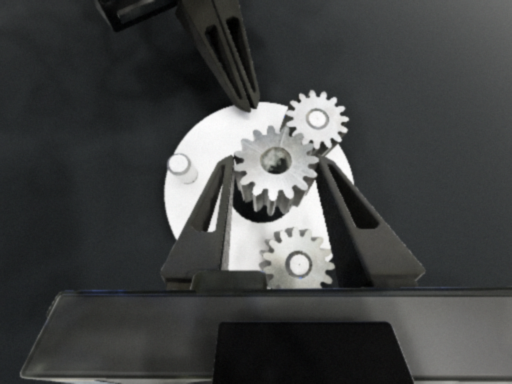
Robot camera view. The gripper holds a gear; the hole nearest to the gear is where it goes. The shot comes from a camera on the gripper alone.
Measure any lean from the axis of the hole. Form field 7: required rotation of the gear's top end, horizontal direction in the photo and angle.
Right, 5°
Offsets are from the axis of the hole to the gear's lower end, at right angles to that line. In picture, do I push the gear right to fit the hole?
No
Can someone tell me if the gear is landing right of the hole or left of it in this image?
It's landing right of it.
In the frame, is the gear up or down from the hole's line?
It's down from the line in the frame.
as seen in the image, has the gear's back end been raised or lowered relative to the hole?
it's been raised.
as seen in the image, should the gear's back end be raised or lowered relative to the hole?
it should be lowered.
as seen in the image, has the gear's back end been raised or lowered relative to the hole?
it's been raised.
